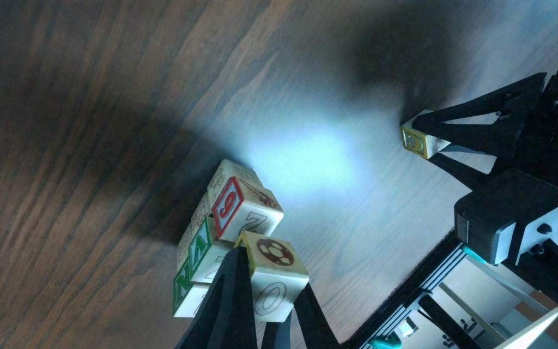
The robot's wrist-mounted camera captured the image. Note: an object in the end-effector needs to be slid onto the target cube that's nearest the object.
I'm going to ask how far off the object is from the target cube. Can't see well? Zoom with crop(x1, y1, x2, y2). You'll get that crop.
crop(150, 150, 320, 320)
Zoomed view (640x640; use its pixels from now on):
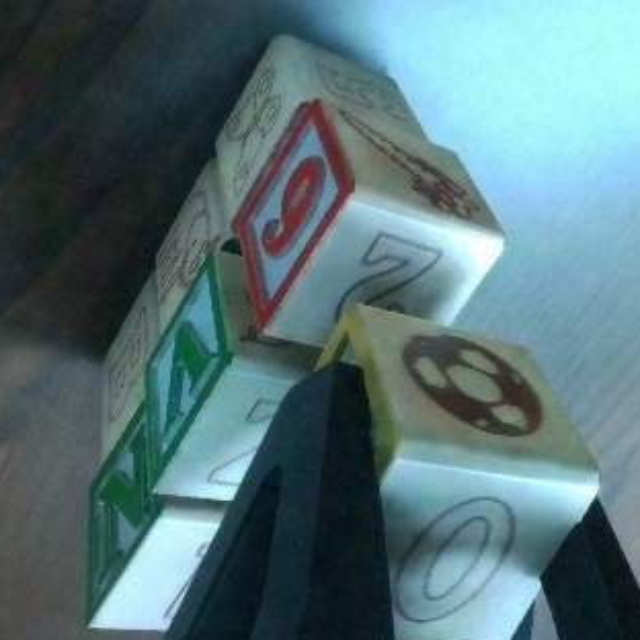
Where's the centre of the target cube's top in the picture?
x=388, y=289
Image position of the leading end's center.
x=397, y=400
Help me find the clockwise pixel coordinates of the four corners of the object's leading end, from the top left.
x=349, y=296, x=522, y=340, x=439, y=490, x=265, y=463
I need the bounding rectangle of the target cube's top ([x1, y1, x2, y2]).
[258, 188, 510, 374]
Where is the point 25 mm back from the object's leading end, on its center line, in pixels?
x=444, y=528
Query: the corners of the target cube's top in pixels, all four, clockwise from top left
x=352, y=188, x=510, y=242, x=418, y=374, x=258, y=338
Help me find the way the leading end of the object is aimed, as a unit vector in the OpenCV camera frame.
[-0.33, -0.35, 0.88]
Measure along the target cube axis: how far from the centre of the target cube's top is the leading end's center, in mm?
11.2 mm
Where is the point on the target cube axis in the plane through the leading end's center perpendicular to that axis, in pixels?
x=407, y=337
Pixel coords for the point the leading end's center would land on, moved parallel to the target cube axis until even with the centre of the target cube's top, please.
x=379, y=349
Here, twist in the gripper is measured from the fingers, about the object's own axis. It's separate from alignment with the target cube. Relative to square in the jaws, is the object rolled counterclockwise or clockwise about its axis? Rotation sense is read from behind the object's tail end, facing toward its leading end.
counterclockwise
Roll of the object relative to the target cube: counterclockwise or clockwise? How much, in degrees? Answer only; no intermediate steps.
counterclockwise, 3.7°
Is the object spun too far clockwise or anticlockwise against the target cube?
anticlockwise
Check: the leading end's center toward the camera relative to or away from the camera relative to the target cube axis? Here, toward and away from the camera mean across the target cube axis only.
away
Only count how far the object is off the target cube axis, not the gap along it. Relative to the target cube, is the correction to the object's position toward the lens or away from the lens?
Toward the lens
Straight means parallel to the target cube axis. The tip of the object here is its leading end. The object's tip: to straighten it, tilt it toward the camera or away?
Toward, by 7.3°.
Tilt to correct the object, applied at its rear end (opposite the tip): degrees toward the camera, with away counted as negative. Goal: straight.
-7.3°
